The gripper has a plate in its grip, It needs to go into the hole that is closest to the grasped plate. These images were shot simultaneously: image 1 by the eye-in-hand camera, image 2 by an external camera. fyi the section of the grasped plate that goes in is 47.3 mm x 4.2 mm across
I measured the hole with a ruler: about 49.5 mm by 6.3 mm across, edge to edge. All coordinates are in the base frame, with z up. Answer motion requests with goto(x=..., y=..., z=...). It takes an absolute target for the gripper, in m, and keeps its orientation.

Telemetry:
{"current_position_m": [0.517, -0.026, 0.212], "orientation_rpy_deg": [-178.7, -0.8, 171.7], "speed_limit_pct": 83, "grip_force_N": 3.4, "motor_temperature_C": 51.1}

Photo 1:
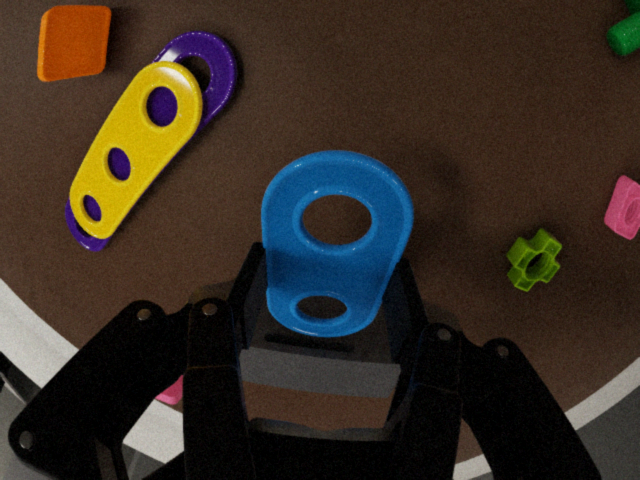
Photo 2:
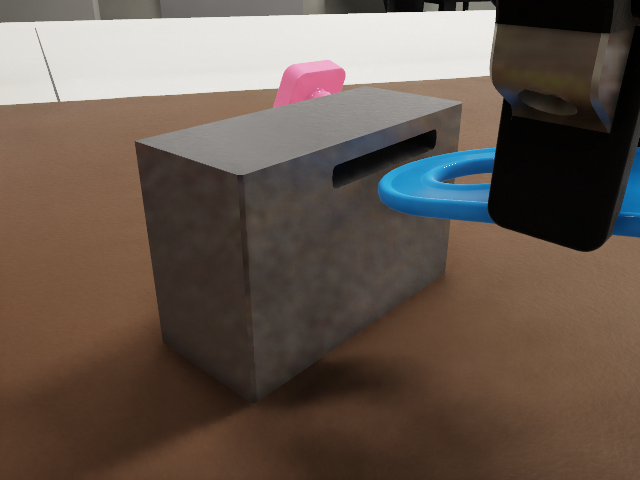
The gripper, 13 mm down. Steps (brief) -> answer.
Now at [0.517, -0.026, 0.212]
Move by [0.000, 0.000, -0.013]
x: 0.517 + 0.000 = 0.517
y: -0.026 + 0.000 = -0.026
z: 0.212 - 0.013 = 0.199
Answer: goto(x=0.517, y=-0.026, z=0.199)
